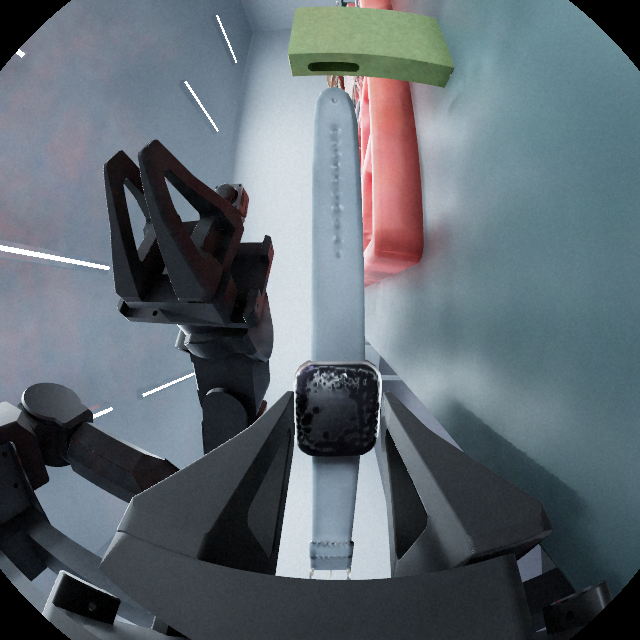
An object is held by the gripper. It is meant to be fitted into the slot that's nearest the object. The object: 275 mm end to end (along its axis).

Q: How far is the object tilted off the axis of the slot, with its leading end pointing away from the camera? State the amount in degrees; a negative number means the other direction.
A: 0.5

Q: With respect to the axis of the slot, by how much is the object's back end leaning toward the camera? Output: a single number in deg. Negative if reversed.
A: 0.5

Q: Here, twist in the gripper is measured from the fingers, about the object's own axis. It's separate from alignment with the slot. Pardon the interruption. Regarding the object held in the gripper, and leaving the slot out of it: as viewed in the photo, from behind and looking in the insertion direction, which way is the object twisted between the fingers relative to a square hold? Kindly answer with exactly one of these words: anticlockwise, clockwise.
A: clockwise

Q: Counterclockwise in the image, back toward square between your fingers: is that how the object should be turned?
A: Yes

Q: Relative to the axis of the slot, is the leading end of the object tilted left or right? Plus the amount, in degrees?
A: Left, 1.5 deg

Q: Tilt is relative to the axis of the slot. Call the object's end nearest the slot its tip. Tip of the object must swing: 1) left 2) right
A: 2

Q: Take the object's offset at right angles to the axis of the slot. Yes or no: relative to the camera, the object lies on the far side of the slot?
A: Yes

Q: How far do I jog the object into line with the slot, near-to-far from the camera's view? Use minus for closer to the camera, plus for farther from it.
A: -11 mm
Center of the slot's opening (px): (333, 66)
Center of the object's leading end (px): (334, 88)
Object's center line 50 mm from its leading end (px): (336, 166)
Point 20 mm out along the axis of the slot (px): (333, 92)
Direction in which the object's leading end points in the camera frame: [0.00, -1.00, -0.03]
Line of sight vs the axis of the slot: 40.4 deg
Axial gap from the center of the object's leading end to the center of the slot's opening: 6 mm
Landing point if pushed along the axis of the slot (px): (334, 81)
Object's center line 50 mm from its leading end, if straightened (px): (333, 167)
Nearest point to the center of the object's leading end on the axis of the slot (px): (333, 73)
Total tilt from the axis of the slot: 1.6 deg
